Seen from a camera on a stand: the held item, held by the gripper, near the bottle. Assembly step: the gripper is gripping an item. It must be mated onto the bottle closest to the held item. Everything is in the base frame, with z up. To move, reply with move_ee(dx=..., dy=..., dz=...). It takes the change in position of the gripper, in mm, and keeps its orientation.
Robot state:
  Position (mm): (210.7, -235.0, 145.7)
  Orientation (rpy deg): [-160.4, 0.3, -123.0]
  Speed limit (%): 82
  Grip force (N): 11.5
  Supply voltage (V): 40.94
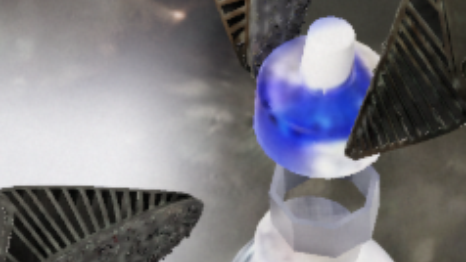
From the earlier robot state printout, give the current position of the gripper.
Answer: (210.7, -235.0, 145.7)
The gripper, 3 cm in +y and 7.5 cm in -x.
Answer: move_ee(dx=-75.0, dy=30.0, dz=0.0)
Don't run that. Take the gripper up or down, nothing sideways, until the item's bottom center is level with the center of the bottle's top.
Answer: move_ee(dx=0.0, dy=0.0, dz=-14.8)
